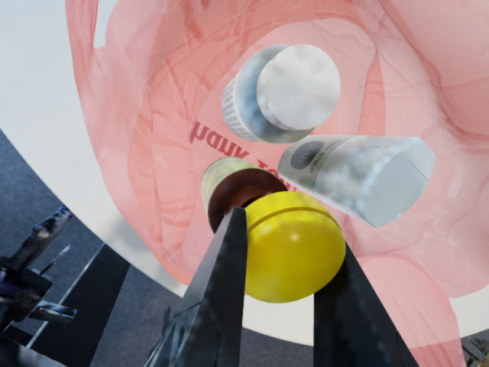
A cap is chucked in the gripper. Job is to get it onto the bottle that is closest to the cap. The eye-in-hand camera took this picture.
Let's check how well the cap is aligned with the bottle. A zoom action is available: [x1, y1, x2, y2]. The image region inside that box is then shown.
[190, 150, 360, 320]
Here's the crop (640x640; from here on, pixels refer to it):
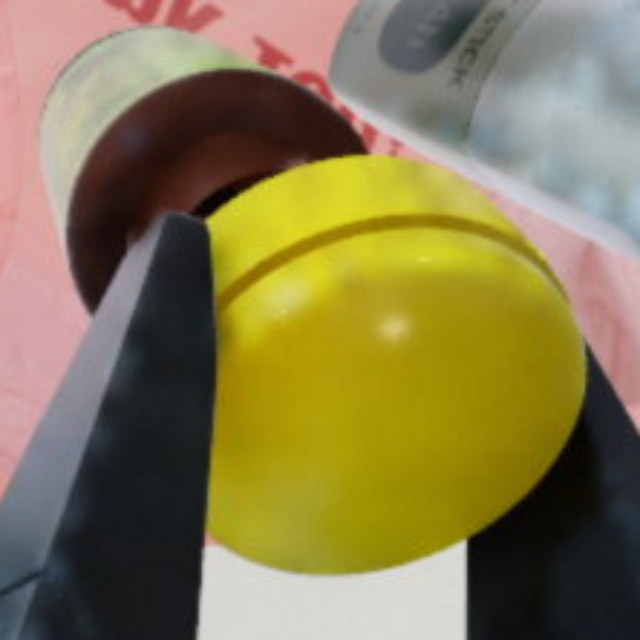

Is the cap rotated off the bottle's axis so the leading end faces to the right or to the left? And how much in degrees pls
right, 1°

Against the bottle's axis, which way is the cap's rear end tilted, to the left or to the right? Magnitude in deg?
left, 1°

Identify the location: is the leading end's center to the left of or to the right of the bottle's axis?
left

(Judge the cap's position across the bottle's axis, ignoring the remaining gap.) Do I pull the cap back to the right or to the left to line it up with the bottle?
right

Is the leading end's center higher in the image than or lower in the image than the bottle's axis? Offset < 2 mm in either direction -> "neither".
higher

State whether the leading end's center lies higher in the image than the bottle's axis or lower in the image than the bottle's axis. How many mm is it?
higher, 5.4 mm

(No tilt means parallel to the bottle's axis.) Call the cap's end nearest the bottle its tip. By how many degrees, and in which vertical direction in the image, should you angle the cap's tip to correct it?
17° down

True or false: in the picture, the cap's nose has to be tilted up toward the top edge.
False
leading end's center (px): [336, 326]
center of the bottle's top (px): [278, 288]
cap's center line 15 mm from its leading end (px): [388, 434]
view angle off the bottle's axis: 26°
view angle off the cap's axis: 43°
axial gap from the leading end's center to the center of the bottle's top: 26.3 mm
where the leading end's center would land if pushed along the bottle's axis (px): [267, 248]
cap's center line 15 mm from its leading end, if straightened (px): [394, 390]
